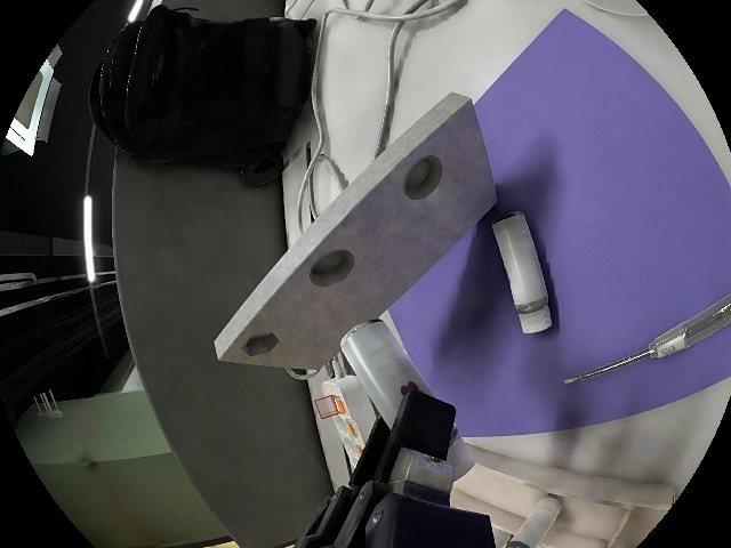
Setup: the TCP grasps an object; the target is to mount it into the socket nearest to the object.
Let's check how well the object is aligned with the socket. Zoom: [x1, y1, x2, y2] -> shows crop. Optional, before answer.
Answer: [200, 180, 450, 430]
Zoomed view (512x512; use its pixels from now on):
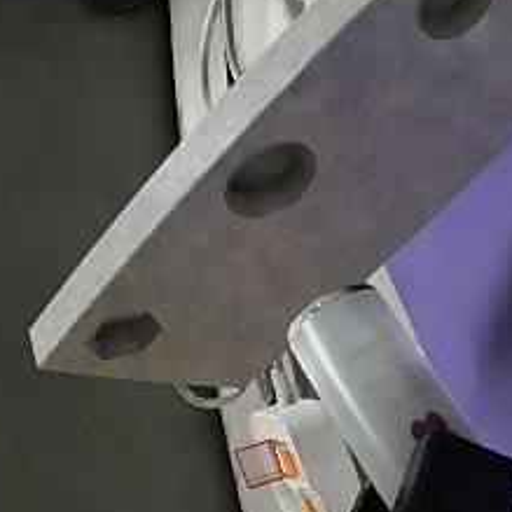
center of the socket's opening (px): (271, 181)
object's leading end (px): (330, 311)
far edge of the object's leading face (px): (339, 324)
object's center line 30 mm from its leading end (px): (400, 421)
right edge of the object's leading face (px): (372, 284)
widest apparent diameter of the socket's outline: 101 px
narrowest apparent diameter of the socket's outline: 65 px
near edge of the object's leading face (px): (318, 295)
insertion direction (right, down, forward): [-0.50, -0.65, 0.57]
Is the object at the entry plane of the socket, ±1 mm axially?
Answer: no
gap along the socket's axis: 32.7 mm
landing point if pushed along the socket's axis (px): (268, 215)
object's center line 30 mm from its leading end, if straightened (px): (401, 419)
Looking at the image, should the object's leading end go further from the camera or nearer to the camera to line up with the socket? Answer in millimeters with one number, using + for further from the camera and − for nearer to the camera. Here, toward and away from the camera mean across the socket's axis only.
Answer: -11.0
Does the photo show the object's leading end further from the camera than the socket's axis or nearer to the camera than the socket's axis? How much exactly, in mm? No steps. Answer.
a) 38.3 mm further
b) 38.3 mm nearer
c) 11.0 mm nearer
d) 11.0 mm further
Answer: d
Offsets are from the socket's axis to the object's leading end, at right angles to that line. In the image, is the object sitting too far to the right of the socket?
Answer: No
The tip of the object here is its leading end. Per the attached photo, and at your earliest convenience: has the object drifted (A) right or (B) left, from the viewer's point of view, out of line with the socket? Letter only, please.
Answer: B
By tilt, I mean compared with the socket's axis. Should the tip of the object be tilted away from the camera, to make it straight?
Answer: Yes
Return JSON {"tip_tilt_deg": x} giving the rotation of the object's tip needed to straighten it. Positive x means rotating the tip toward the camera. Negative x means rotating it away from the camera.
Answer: {"tip_tilt_deg": -4}
